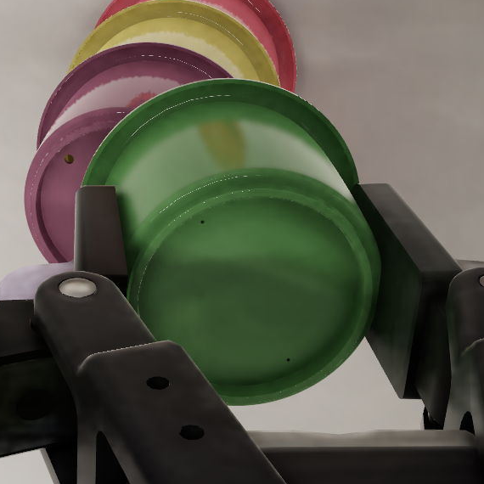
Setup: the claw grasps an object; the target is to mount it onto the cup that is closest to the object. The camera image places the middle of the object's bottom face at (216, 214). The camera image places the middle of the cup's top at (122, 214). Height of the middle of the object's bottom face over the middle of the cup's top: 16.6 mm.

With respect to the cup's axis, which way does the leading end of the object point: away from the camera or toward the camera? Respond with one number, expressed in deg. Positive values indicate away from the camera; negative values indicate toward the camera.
5
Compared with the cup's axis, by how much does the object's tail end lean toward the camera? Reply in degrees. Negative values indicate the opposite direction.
5
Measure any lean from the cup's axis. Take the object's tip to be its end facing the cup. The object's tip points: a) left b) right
a
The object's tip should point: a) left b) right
b
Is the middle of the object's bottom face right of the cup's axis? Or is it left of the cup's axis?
right
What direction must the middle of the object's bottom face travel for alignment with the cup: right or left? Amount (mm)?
left, 18.2 mm
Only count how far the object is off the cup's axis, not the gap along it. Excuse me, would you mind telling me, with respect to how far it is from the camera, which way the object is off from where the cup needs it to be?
Too near the camera
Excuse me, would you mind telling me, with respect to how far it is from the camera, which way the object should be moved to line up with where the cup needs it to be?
Farther from the camera
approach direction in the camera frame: [0.24, -0.44, 0.86]
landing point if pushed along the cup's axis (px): (224, 184)
